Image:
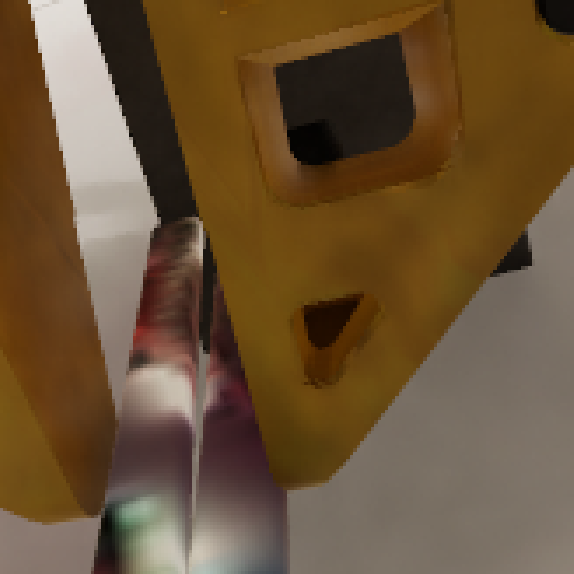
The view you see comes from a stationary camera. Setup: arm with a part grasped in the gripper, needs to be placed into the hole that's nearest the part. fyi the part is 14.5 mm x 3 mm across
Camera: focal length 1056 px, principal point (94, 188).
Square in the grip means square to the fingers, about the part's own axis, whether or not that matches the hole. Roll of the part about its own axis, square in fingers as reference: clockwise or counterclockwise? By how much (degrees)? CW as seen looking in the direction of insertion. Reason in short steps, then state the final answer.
Across its leading end, its midline runs from (153, 238) to (273, 208)
Square in the fingers, that would run from (153, 238) to (273, 208)
So it's rolled about 0°
Final answer: 0°

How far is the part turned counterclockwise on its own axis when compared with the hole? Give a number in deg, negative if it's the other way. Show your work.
Across its leading end, its midline runs from (153, 238) to (273, 208)
Matched to the hole, that would run from (153, 238) to (273, 208)
So it's rolled about 0°
Final answer: 0

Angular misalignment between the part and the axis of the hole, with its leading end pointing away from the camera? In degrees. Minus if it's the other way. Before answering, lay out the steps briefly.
If it were straight, the part would be seen about 28° from end-on
It's seen about 21° from end-on
Its rear end leans 28 - 21 = 7° closer to the camera, so its leading end points farther from the camera
Final answer: 7

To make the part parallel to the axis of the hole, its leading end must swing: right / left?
Left

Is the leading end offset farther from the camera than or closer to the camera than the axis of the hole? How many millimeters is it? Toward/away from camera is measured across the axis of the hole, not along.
Farther, 0.4 mm
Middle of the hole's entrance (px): (267, 163)
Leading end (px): (212, 223)
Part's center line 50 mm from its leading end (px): (196, 467)
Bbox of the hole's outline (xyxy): [192, 120, 343, 204]
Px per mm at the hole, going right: 8.1
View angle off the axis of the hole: 25°
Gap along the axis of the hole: 11.2 mm
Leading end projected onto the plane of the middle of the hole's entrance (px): (204, 183)
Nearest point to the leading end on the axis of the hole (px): (280, 202)
